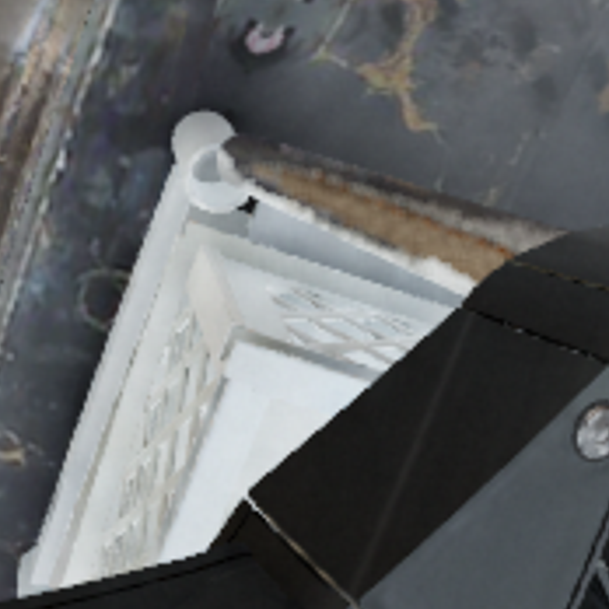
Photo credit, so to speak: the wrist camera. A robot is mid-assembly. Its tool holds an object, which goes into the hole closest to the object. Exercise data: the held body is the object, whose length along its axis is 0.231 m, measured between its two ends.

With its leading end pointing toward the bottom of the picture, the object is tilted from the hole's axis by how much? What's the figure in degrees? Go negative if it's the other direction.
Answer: 5
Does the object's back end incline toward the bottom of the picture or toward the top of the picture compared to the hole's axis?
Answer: up
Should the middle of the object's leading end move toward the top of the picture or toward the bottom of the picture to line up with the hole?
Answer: down
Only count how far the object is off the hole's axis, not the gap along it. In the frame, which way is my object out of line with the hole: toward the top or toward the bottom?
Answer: top
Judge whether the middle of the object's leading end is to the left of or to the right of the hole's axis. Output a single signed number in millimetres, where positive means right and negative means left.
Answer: 6.6
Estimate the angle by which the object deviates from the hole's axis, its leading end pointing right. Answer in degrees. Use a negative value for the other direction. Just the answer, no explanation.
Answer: -10
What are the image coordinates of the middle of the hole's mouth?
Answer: (219, 178)
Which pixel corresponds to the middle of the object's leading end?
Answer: (243, 160)
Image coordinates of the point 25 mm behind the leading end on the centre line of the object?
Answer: (271, 171)
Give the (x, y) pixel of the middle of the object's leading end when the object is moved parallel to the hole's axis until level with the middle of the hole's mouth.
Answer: (242, 158)
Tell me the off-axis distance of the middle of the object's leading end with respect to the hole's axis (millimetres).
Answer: 8.6
